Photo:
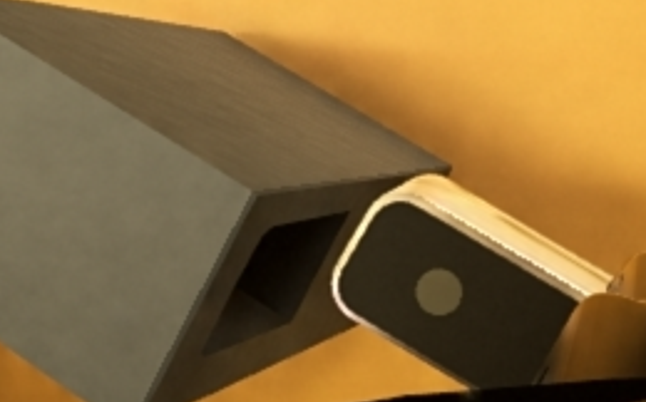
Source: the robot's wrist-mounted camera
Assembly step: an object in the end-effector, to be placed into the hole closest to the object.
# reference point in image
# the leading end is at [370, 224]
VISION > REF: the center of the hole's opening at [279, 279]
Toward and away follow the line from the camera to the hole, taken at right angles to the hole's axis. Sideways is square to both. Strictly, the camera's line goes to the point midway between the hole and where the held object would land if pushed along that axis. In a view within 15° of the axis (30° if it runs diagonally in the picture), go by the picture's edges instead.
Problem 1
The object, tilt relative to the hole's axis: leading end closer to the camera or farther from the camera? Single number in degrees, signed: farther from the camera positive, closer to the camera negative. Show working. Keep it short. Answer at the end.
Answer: If it were straight, the object would be seen about 74° from end-on
It's seen about 84° from end-on
Its tail end leans 84 - 74 = 10° farther from the camera, so its leading end points closer to the camera
Final answer: -10
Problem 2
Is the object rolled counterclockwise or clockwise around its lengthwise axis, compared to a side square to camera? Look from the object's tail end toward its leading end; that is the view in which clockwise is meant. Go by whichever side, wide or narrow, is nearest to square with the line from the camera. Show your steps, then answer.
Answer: Across its leading end, its midline runs from [342, 272] to [398, 177]
Square to the camera, that would run from [340, 273] to [399, 177]
So it's rolled about 12° counterclockwise
Final answer: counterclockwise
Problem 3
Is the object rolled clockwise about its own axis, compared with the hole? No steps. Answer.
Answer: yes
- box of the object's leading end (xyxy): [319, 169, 413, 290]
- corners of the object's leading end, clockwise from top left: [380, 186], [413, 169], [362, 257], [319, 290]
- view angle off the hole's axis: 72°
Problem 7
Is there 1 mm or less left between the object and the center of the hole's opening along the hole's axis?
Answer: no
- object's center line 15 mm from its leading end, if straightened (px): [465, 283]
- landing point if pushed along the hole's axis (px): [324, 196]
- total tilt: 10°
